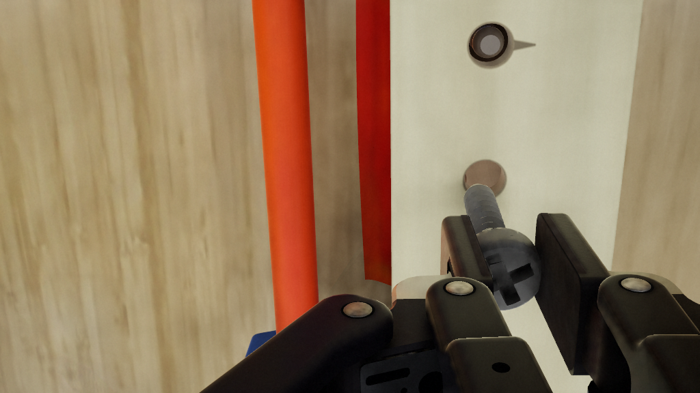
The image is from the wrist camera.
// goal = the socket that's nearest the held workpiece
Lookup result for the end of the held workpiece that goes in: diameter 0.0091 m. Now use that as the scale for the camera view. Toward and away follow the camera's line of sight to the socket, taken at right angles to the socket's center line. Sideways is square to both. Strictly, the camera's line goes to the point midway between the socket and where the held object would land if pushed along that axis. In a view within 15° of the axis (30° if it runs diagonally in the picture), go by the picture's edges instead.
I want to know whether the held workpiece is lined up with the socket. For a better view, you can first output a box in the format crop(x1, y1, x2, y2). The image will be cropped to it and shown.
crop(420, 170, 520, 270)
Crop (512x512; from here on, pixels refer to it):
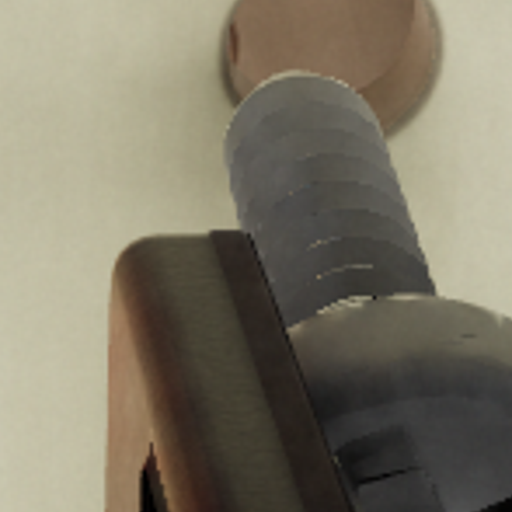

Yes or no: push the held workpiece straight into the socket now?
No. Swing the held workpiece's rear end 4 degrees closer to the camera, pivoting on its leading end. Shift the held workpiece 3.3 mm right and 2.1 mm closer to the camera. Then push it straight in.

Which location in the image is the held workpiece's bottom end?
(292, 114)

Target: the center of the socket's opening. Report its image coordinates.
(331, 52)

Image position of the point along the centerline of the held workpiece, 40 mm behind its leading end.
(392, 454)

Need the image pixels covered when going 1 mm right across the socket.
17.2

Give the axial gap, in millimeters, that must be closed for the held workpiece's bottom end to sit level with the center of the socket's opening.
2.1 mm

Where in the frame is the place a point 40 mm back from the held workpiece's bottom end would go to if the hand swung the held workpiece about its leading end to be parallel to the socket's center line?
(382, 404)

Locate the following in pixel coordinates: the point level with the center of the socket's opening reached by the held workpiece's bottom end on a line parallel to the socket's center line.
(288, 101)
